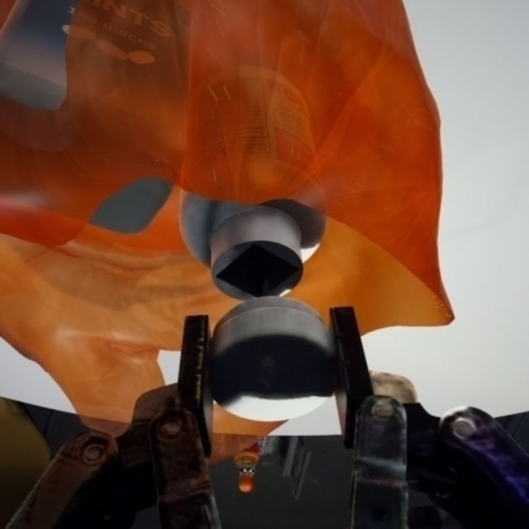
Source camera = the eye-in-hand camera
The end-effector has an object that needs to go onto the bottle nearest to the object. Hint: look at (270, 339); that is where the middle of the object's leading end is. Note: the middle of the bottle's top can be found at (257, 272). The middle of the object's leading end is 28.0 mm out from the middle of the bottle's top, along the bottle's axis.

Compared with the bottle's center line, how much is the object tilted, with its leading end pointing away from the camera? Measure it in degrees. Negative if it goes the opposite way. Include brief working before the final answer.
Leading end at (270, 339)
10 mm back along its center line: (271, 363)
If it were straight, that would be at (272, 366)
The difference has a component of 2.9 px nearer to the camera
At about 1.8 px/mm, that's 2.9 / 1.8 = 1.6 mm
Its tail end leans asin(1.6 / 10) = 9° that way, so its leading end points further from the camera
So: 9

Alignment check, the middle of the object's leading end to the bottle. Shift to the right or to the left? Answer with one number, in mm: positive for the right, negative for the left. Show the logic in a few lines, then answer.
Leading end at (270, 339), bottle at (257, 272)
Gap along the axis ≈ 28.0 mm
Pushed straight on, it lands at (264, 272)
Its miss has a component of 7.0 px to the right
Scale that way ≈ 2.88 px/mm
Offset = 7.0 / 2.88 = 2.4 mm
So: -2.4

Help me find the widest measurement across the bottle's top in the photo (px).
92

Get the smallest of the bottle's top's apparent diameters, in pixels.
61

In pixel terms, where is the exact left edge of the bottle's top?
(211, 276)

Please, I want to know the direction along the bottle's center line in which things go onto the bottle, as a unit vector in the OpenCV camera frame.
[-0.06, -0.74, 0.67]

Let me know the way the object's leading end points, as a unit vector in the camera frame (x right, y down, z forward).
[-0.05, -0.62, 0.78]

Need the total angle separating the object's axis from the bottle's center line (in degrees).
9
